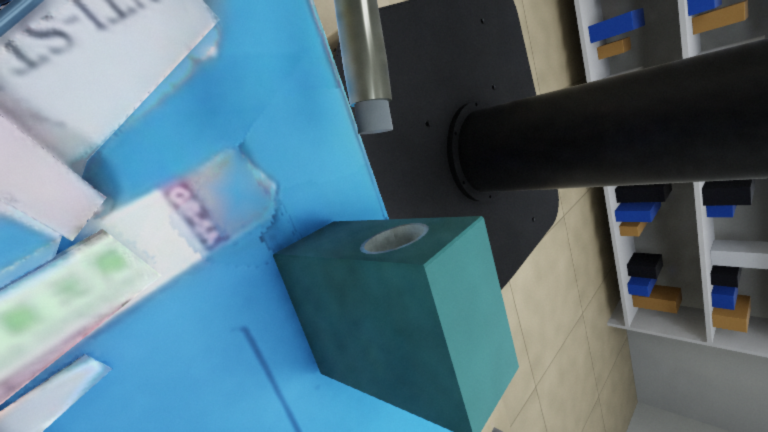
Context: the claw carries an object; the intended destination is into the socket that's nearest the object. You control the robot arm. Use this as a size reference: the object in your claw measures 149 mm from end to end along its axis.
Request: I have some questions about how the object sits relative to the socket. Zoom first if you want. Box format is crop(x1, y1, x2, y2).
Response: crop(220, 0, 620, 400)
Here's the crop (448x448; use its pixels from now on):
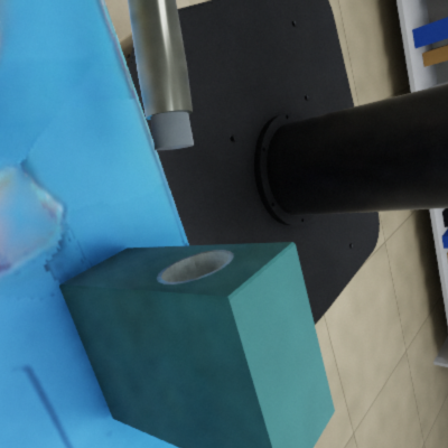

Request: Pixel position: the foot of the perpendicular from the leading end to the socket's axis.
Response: [159, 151]

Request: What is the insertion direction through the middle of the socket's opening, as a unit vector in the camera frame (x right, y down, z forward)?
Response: [0.29, 0.92, 0.25]

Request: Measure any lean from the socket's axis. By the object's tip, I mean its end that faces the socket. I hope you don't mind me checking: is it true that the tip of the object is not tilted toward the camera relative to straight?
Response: No

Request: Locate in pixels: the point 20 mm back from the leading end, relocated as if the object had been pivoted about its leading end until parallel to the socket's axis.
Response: [141, 37]

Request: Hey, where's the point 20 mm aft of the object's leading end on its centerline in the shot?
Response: [157, 37]

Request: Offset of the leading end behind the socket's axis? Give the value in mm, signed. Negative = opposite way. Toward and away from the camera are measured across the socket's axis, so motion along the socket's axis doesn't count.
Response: -3.0

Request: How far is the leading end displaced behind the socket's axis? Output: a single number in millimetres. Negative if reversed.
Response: -3.0

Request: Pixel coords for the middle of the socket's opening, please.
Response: [195, 265]

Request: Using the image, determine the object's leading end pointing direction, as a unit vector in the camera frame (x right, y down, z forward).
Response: [0.15, 0.98, 0.12]

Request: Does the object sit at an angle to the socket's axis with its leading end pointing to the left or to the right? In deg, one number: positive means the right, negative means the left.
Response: -8

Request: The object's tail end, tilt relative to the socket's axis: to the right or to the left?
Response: Right

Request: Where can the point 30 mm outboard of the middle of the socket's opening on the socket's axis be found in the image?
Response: [151, 125]

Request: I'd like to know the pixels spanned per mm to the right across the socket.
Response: 4.7

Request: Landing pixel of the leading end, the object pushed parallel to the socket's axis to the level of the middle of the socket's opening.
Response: [209, 266]
